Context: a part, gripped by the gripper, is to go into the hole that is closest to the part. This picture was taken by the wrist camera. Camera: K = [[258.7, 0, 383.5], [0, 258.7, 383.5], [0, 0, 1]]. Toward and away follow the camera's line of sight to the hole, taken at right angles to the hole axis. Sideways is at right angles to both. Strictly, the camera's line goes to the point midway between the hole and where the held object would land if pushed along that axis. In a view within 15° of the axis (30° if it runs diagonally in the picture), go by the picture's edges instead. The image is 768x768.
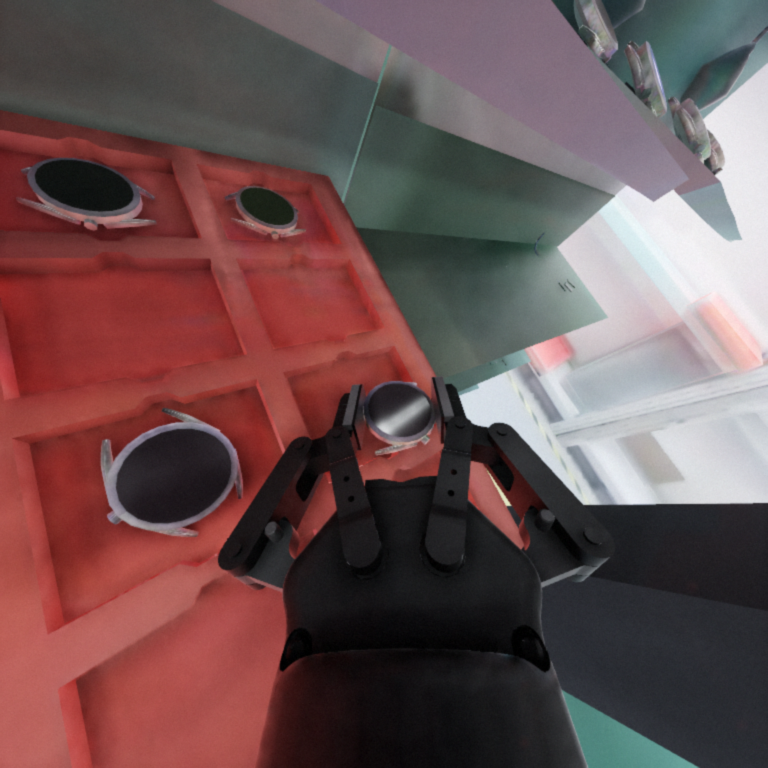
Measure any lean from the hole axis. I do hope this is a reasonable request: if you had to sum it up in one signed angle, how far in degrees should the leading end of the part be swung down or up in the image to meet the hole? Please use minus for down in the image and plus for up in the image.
+22.8°
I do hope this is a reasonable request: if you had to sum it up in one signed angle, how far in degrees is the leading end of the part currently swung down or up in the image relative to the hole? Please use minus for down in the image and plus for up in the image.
-22.8°
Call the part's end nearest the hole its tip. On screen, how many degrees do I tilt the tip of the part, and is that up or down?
22.8°, up
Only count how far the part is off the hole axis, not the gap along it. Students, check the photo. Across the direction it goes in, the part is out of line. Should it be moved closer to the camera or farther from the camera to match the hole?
Closer
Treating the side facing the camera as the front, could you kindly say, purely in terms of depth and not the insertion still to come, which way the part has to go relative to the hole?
Toward the front
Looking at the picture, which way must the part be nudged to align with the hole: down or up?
Up
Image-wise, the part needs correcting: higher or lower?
Higher
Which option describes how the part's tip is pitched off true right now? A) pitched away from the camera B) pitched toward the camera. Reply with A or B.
A
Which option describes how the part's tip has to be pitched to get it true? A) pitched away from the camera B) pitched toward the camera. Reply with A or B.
B
